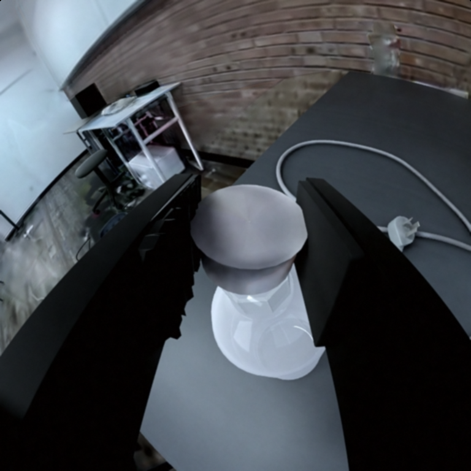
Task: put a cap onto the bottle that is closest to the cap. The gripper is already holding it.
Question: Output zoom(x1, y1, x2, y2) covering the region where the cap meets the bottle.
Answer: zoom(210, 200, 360, 350)
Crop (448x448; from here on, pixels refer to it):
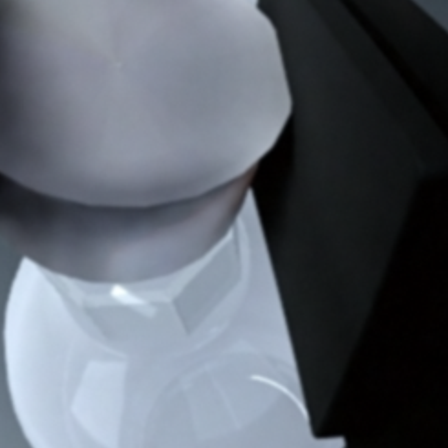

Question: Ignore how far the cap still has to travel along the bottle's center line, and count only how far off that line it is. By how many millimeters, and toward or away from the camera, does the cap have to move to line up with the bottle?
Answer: 3.0 mm toward the camera.

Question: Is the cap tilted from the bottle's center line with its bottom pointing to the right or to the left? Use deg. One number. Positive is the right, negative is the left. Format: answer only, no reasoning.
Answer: -17

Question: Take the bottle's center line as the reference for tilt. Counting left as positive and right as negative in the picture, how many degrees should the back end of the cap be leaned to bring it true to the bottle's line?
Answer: 17°
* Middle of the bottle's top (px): [127, 207]
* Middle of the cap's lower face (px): [111, 161]
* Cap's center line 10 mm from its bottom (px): [115, 102]
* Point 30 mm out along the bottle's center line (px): [47, 39]
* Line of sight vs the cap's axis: 38°
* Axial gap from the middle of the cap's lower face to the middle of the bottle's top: 5.7 mm
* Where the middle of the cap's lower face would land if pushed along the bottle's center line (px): [123, 186]
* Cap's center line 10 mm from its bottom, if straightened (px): [88, 110]
